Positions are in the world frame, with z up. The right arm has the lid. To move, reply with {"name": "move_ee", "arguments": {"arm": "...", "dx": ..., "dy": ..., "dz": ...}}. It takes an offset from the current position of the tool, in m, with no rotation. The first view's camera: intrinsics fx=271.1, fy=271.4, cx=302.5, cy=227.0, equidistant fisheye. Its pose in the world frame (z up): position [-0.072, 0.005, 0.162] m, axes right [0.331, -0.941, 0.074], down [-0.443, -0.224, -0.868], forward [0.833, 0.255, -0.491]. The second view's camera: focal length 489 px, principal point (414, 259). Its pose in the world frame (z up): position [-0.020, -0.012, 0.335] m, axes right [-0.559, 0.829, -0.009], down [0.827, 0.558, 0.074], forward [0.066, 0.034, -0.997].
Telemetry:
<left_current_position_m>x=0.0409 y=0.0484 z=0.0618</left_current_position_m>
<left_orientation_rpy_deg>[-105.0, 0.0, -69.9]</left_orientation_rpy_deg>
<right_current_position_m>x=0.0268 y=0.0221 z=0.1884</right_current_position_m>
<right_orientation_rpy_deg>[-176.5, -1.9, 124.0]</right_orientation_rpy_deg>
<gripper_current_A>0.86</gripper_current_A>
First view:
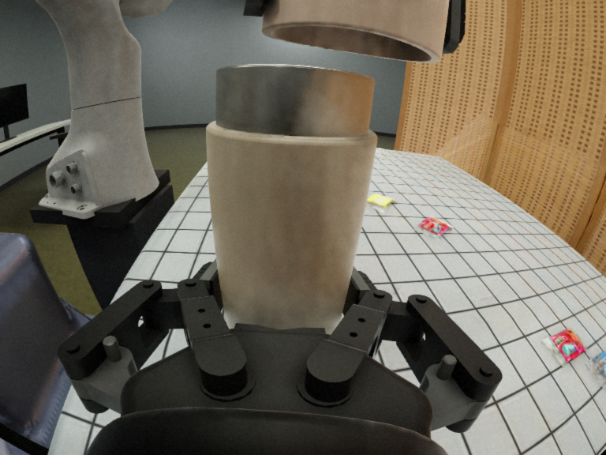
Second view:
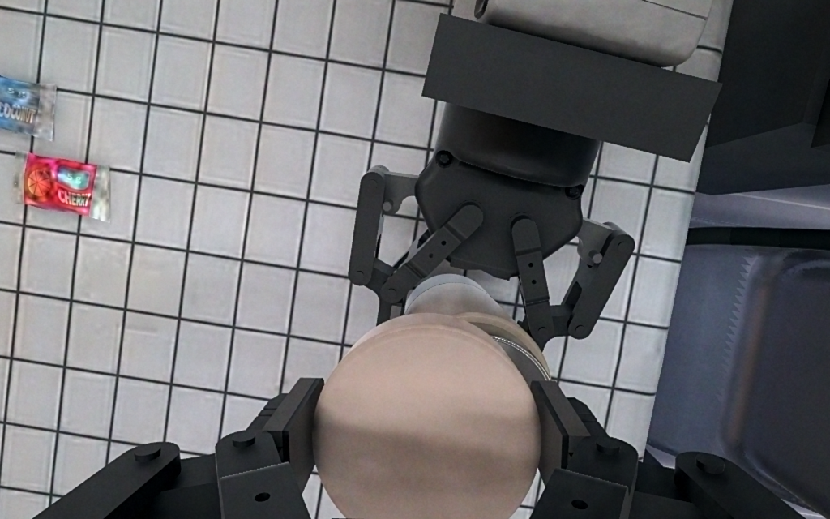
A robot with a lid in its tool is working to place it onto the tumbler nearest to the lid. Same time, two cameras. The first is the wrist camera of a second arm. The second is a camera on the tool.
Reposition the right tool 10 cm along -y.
{"name": "move_ee", "arguments": {"arm": "right", "dx": 0.0000, "dy": -0.1000, "dz": 0.0000}}
